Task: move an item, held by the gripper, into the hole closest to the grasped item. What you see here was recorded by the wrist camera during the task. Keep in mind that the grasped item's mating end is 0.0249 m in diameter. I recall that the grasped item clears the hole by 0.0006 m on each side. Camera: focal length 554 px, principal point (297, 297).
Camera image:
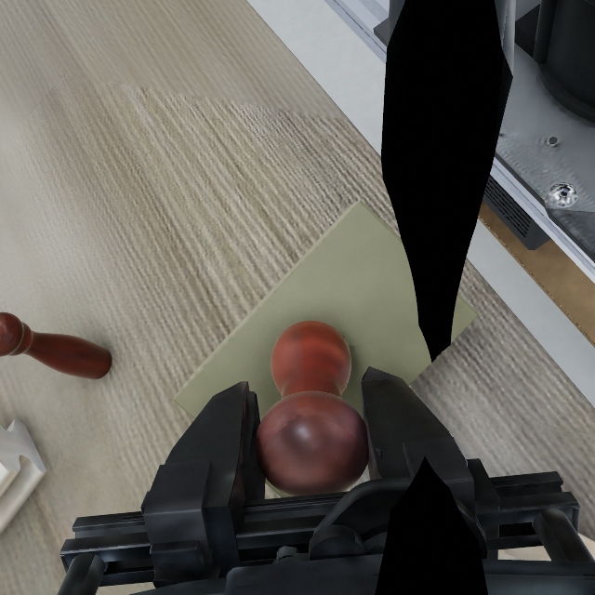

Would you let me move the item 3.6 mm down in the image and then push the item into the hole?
Not yet. Swing the item's back end 16° up in the image, pivoting on its leading end. Then make that move, and push it straight in.
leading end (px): (310, 353)
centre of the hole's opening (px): (311, 359)
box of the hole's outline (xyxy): [272, 320, 351, 398]
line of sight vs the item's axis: 28°
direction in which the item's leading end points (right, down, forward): [0.01, -0.38, 0.92]

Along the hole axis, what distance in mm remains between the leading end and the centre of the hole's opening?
Unclear when looking along the axis: roughly 0 to 15 mm. A side view would settle it.
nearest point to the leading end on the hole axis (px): (311, 364)
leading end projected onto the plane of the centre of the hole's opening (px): (310, 349)
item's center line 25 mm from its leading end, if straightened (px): (311, 373)
